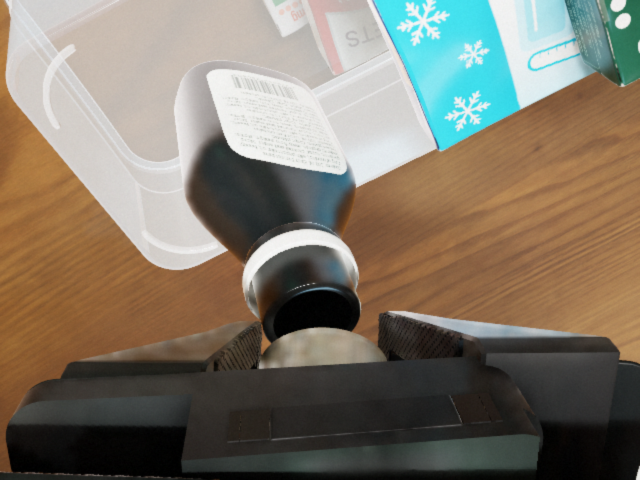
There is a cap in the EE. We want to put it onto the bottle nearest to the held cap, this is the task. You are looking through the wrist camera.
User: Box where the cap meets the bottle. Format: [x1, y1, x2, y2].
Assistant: [210, 270, 410, 470]
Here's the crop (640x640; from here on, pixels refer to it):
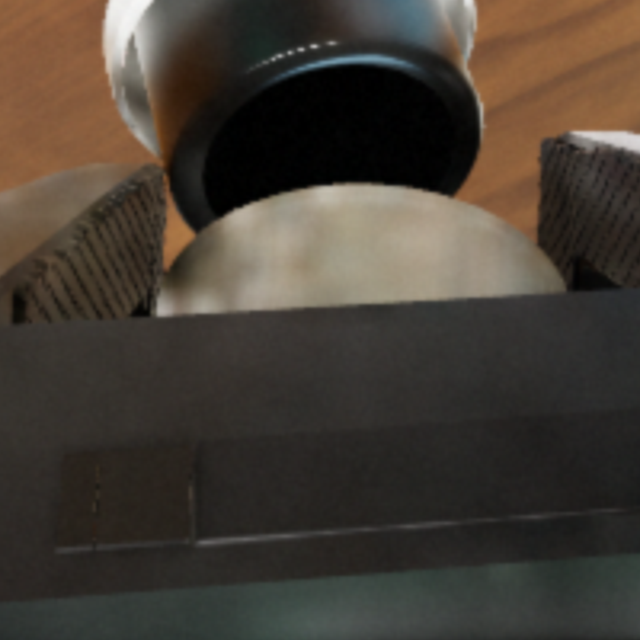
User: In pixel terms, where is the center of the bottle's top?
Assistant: (329, 161)
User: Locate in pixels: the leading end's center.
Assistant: (364, 319)
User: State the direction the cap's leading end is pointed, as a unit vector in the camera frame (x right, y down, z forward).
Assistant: [0.02, -0.67, 0.74]
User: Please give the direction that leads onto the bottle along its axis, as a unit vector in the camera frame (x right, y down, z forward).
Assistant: [-0.22, -0.61, 0.76]
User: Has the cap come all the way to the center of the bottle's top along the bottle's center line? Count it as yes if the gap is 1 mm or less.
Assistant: no
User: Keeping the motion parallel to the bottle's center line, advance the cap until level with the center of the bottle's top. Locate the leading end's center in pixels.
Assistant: (329, 204)
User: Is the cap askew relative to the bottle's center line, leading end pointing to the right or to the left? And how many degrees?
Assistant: 15° right
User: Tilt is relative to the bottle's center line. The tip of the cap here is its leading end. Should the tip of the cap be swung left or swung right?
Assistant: It should be swung left.
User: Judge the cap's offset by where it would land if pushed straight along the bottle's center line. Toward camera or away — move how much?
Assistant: 4.6 mm toward the camera.
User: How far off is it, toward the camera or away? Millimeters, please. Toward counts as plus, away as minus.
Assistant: -4.6 mm
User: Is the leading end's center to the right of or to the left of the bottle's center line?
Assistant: left
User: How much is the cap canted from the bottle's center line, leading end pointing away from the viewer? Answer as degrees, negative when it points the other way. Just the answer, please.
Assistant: 0
